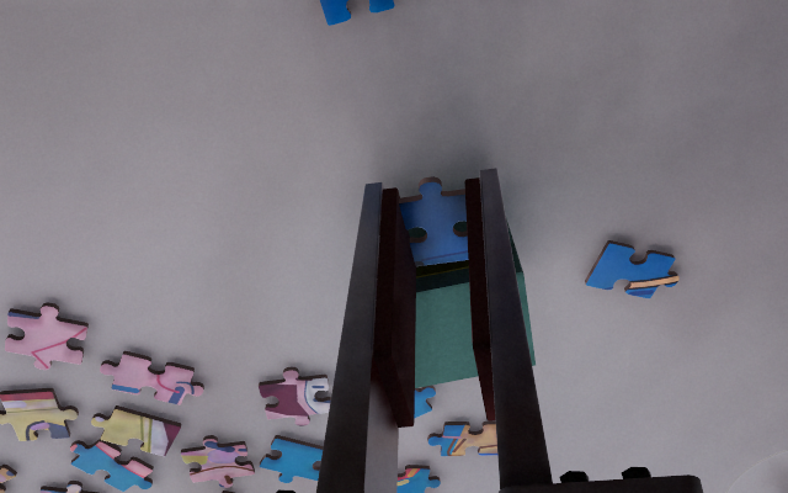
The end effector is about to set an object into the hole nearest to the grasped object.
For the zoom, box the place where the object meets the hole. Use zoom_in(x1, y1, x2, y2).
zoom_in(320, 120, 540, 340)
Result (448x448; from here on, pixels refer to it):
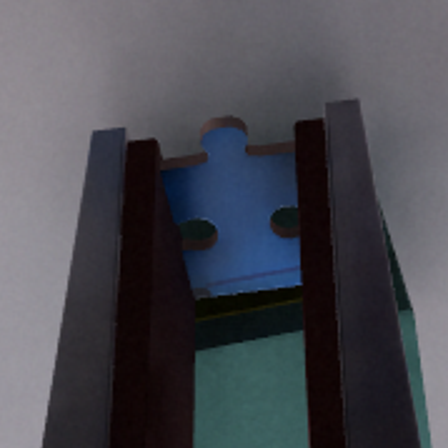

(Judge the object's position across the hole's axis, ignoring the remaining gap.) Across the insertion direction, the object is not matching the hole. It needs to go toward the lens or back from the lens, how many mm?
Back from the lens, 4.6 mm.

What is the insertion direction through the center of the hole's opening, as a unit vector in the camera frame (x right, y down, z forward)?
[0.19, 0.78, 0.60]

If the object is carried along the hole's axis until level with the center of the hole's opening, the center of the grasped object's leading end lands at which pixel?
(264, 319)

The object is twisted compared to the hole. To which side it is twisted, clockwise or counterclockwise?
Clockwise

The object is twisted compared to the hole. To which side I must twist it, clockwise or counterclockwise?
Counterclockwise

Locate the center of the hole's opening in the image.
(252, 294)

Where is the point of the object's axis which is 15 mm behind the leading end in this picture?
(236, 191)

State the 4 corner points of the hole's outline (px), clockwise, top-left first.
(171, 297), (329, 265), (336, 291), (175, 323)

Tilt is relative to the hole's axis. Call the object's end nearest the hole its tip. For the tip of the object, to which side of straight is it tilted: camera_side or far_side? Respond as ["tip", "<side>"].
["tip", "far_side"]

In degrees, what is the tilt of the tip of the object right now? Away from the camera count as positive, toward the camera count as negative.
+11.4°

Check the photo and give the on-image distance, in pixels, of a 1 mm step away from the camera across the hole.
5.7

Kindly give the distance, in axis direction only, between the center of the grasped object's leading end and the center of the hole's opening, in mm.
4.8

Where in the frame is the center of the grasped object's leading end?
(257, 285)
